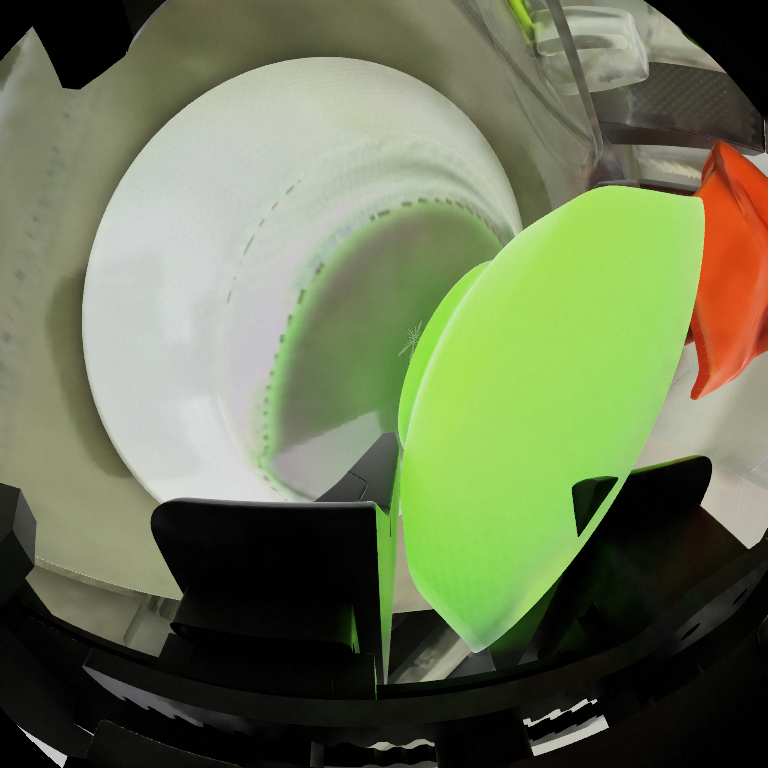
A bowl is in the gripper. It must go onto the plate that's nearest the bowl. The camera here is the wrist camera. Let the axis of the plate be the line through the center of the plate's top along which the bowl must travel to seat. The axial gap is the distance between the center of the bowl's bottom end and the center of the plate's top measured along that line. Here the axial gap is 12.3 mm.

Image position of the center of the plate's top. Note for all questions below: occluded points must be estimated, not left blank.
[419, 341]

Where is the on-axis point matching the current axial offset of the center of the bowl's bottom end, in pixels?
[443, 349]

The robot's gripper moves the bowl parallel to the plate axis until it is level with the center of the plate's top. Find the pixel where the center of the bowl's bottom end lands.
[448, 357]

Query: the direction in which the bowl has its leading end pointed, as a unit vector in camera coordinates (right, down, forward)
[-0.70, -0.42, 0.57]

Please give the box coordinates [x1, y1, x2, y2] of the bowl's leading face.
[396, 258, 522, 460]

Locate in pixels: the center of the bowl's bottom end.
[471, 366]

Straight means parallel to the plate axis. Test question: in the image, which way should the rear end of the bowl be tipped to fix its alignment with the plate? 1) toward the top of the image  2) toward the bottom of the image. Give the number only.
1

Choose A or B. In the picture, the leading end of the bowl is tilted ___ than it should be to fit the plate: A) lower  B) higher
B

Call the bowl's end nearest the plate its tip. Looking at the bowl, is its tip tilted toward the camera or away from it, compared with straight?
toward

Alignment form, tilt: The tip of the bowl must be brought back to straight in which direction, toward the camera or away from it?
The tip must be brought back 10° away from the camera.

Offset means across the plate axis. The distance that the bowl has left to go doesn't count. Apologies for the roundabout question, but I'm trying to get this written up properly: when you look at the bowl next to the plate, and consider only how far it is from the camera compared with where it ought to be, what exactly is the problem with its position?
It's too far from the camera

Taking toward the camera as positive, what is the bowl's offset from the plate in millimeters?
-20.0 mm

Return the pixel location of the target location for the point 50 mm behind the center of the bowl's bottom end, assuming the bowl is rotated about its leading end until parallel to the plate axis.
[588, 413]

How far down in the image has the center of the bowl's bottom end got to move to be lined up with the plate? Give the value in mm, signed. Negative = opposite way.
-2.1

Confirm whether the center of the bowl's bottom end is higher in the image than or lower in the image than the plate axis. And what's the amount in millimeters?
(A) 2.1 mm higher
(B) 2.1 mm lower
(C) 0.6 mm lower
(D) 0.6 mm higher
B
